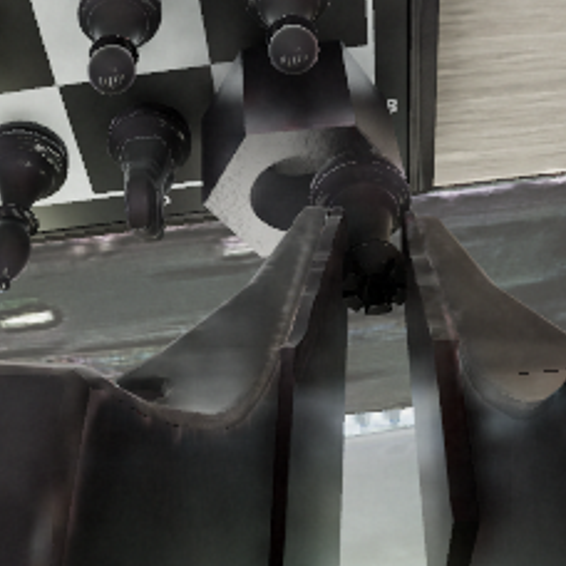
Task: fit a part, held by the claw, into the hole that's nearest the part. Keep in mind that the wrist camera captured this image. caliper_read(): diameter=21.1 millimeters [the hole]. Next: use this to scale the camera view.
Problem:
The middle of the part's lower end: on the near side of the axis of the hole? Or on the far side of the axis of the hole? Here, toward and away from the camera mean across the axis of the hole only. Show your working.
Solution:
Leading end at x=358, y=189, hole at x=304, y=195
Gap along the axis ≈ 6.9 mm
Pushed straight in, it lands at x=353, y=162
Its miss has a component of 25.4 px to the near side
Scale that way ≈ 3.78 px/mm
Offset = 25.4 / 3.78 = 6.7 mm
Final answer: near side
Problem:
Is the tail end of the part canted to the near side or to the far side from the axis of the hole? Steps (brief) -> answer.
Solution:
Leading end at x=358, y=189
20 mm back along its center line: x=371, y=260
If it were straight, that would be at x=374, y=276
The difference has a component of 14.3 px to the near side
At about 3.85 px/mm, that's 14.3 / 3.85 = 3.7 mm
Its tail end leans asin(3.7 / 20) = 11° that way, so its leading end points to the far side
Final answer: near side
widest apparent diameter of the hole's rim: 111 px
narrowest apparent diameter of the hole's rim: 77 px
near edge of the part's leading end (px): x=353, y=148
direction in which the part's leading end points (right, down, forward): [-0.15, -0.58, 0.80]
